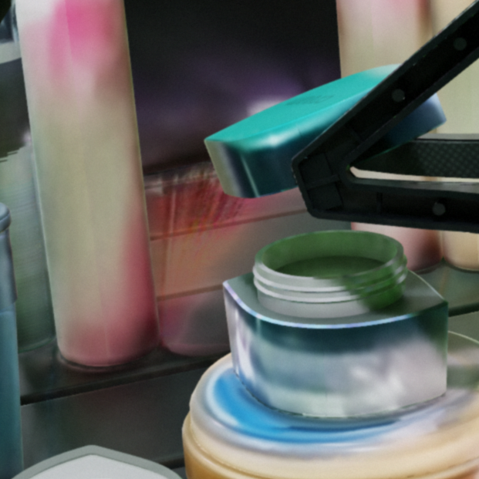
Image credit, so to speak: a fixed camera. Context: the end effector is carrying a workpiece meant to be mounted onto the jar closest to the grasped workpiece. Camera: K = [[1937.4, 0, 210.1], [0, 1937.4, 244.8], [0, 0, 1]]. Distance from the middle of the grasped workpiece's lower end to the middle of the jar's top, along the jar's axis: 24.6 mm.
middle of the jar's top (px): [329, 253]
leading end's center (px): [332, 159]
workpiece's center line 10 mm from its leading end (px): [316, 119]
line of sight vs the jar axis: 71°
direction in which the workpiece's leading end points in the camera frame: [0.38, 0.91, 0.15]
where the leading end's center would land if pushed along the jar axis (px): [339, 259]
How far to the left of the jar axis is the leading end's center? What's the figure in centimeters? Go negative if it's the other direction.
-0.23
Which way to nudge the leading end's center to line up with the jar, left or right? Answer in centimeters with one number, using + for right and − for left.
-0.23
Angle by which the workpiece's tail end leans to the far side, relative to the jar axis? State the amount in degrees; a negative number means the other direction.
9
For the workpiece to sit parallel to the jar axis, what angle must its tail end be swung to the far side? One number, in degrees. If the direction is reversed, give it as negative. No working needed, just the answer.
-9
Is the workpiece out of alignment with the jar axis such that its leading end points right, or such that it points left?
right
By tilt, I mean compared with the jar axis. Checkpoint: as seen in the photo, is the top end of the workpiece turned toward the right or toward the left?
left
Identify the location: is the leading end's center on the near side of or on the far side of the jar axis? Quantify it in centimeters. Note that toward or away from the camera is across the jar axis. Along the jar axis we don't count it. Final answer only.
0.43 cm to the near side
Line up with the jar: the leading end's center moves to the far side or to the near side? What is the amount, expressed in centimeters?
0.43 cm to the far side
